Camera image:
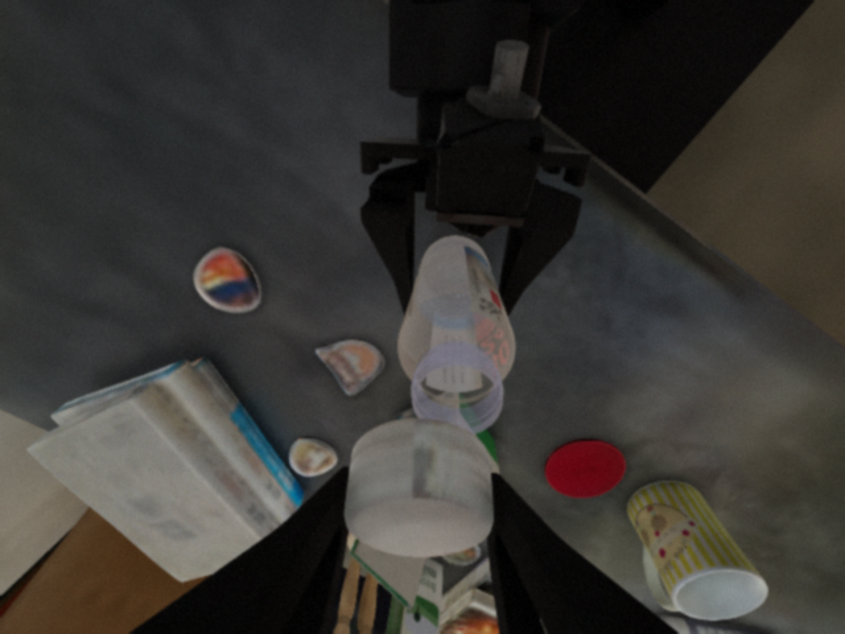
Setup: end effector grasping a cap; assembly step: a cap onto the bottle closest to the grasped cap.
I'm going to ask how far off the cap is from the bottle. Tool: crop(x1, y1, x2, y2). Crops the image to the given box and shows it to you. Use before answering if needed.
crop(320, 290, 560, 530)
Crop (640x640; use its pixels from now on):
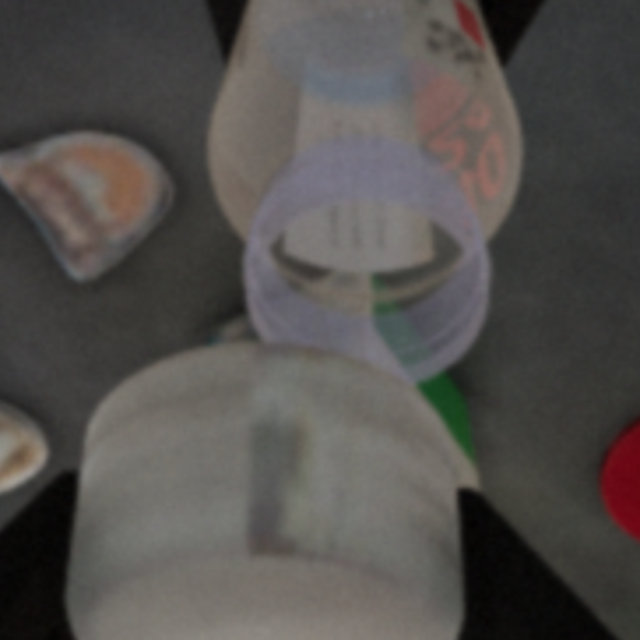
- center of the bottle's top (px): [365, 299]
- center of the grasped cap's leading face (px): [269, 449]
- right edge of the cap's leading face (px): [449, 453]
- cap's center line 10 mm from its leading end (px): [266, 536]
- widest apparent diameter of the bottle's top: 243 px
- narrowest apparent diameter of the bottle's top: 198 px
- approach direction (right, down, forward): [0.08, -0.40, 0.91]
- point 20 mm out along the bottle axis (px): [367, 401]
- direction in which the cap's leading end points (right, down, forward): [0.02, -0.59, 0.81]
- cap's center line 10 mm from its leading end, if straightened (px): [260, 523]
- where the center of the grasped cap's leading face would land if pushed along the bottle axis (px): [285, 295]
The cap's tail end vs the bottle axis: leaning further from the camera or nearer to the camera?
further
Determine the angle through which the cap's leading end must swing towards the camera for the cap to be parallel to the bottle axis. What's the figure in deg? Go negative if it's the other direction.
-12
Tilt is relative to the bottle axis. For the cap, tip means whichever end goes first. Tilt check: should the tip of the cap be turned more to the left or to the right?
right
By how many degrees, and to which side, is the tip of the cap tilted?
3° to the left
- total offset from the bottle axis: 11.5 mm
